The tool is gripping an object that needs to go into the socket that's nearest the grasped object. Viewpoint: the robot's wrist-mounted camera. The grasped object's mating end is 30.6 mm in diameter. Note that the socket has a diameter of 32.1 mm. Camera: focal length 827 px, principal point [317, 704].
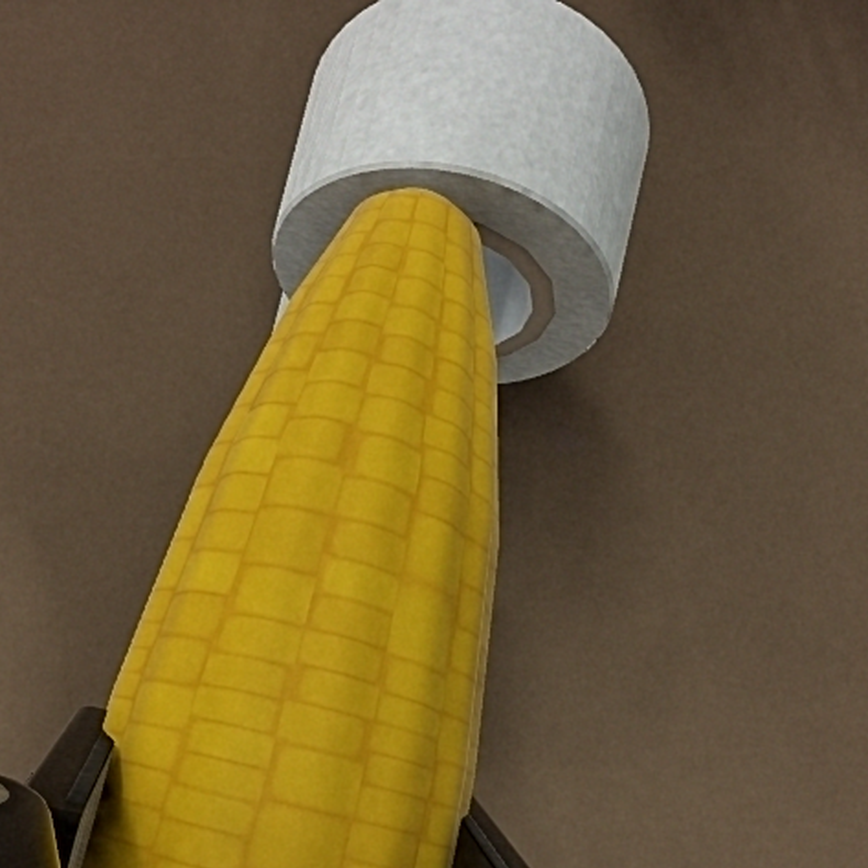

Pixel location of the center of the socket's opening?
[436, 296]
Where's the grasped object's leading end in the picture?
[420, 217]
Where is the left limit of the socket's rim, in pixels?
[343, 274]
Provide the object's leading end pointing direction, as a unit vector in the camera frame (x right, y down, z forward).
[0.23, -0.97, 0.12]
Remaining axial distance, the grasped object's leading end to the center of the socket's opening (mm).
3.6 mm
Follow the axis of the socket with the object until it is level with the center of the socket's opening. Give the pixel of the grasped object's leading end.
[425, 193]
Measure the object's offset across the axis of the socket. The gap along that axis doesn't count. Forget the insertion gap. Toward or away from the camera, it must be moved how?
Away from the camera
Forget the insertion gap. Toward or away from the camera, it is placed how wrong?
Too much toward the camera
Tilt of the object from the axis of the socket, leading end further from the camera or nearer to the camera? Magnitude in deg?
2° further
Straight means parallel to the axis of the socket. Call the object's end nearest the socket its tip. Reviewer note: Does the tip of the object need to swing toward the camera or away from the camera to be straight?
The tip needs to swing 2° toward the camera.
